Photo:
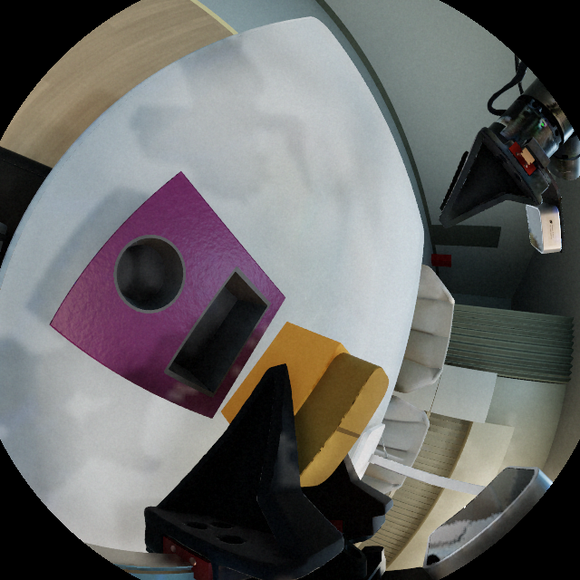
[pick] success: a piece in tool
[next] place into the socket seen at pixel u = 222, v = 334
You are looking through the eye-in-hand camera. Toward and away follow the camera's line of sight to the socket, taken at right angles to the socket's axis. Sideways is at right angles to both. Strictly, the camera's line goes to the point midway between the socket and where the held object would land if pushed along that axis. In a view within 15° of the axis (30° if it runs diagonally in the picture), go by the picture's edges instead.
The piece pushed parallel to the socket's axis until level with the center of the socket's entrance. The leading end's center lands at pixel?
[248, 366]
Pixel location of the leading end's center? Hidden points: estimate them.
[270, 378]
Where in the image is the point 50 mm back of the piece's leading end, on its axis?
[337, 425]
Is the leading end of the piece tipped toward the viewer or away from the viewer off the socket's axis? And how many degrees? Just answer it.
Away, 5.3°
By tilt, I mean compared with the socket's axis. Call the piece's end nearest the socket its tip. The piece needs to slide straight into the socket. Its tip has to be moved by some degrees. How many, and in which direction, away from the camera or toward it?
5.3 degrees, toward the camera.
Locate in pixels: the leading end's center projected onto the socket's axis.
[243, 344]
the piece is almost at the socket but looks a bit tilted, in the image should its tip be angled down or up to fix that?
its tip should be angled down.
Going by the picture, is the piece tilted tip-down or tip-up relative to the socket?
tip-up
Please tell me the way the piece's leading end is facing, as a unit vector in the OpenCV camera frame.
[-0.62, -0.14, 0.77]
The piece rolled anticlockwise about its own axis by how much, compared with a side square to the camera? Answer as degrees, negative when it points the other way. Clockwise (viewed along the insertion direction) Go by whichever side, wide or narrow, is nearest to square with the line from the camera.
4.3
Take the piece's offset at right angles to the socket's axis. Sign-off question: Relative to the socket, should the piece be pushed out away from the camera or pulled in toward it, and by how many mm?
In toward the camera, 29 mm
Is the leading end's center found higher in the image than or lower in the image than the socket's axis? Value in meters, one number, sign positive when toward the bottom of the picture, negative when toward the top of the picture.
0.010
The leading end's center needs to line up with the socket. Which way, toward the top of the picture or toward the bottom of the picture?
Up
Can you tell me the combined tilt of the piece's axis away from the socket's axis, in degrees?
9.0°
